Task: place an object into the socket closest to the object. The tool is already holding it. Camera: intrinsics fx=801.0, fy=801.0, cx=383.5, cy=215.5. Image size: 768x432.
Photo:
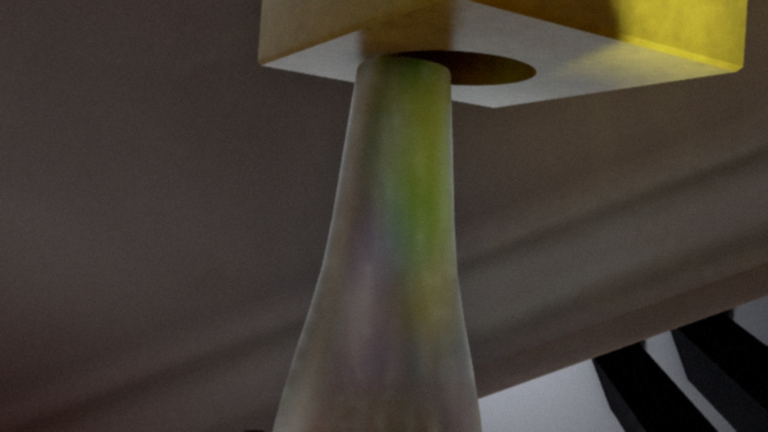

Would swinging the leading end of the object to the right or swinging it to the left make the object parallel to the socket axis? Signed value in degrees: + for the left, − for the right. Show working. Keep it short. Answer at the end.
Leading end at [404, 68]
30 mm back along its center line: [387, 305]
If it were straight, that would be at [387, 305]
The difference has a component of 0.7 px to the right
At about 7.98 px/mm, that's 0.7 / 7.98 = 0.1 mm
Its tail end leans asin(0.1 / 30) = 0° that way
=> 0
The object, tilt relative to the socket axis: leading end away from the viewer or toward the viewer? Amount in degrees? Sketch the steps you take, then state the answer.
If it were straight, the object would be seen about 78° from end-on
It's seen about 75° from end-on
Its tail end leans 78 - 75 = 3° toward the viewer, so its leading end points away from the viewer
=> Away, 3°
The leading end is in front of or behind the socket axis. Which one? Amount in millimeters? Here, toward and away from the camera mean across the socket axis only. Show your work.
Leading end at [404, 68], socket at [453, 69]
Gap along the axis ≈ 0.5 mm
Pushed straight in, it lands at [404, 65]
Its miss has a component of 1.2 px toward the viewer
Scale that way ≈ 1.64 px/mm
Offset = 1.2 / 1.64 = 0.7 mm
=> In front, 0.7 mm
